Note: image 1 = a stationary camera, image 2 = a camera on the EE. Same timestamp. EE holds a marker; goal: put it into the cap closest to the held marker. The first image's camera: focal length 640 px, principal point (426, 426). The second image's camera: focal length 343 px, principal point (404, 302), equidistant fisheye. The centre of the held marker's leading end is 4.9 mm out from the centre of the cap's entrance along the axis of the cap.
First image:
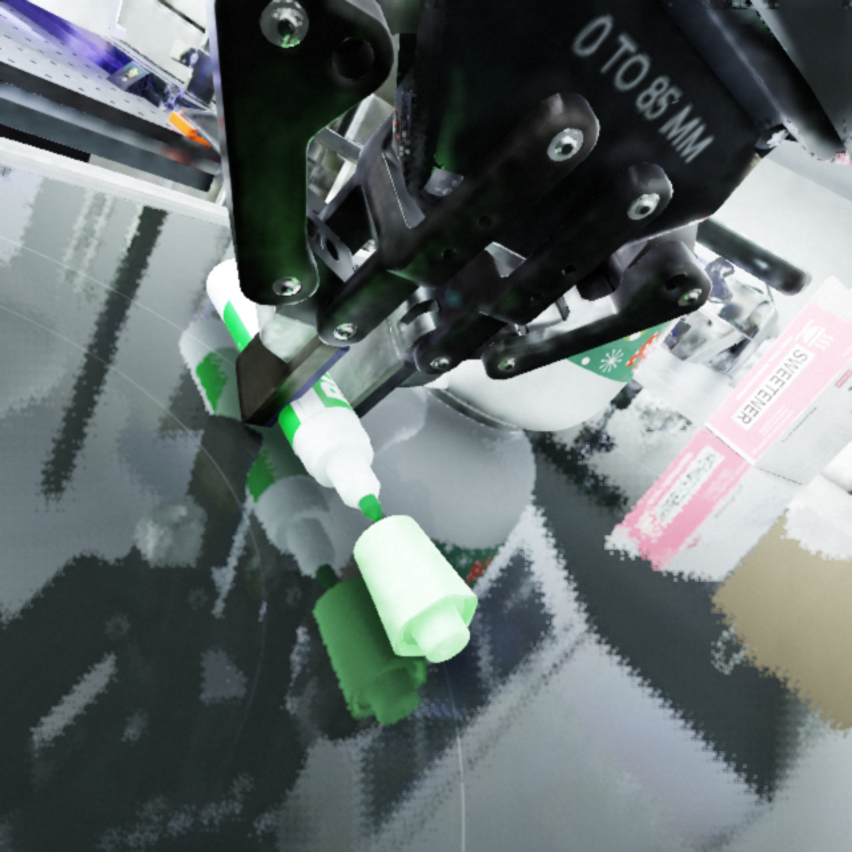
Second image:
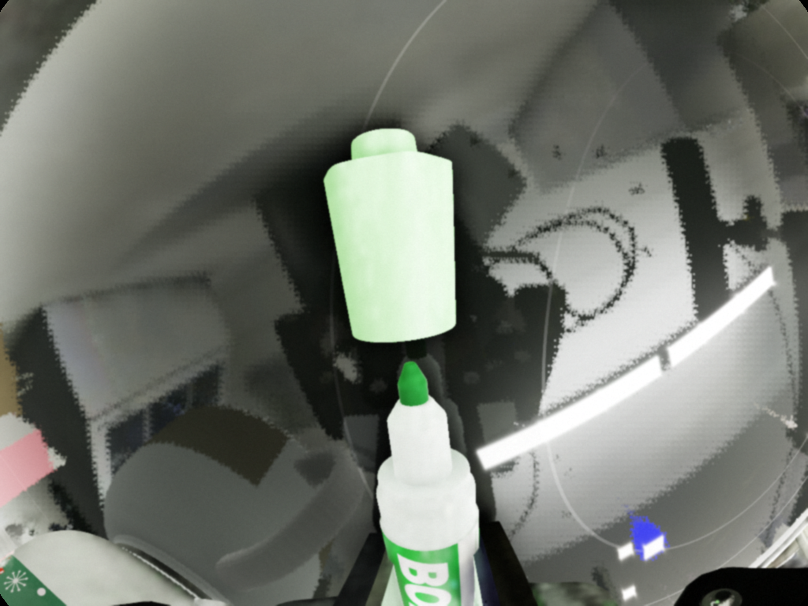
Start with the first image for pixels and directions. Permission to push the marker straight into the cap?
Yes. It's lined up and straight, so push it straight in.
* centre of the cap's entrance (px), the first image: (385, 540)
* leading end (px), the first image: (378, 519)
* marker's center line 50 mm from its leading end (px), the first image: (299, 390)
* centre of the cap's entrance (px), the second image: (404, 328)
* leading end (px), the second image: (409, 362)
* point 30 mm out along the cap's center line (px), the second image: (422, 489)
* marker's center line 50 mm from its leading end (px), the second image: (436, 575)
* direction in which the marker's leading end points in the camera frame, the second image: [-0.12, -0.98, -0.14]
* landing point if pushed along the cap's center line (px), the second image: (406, 330)
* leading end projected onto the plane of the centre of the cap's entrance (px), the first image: (388, 535)

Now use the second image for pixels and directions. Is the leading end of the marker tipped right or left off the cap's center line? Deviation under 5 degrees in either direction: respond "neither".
neither

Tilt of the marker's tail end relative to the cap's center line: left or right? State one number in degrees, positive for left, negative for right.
-1
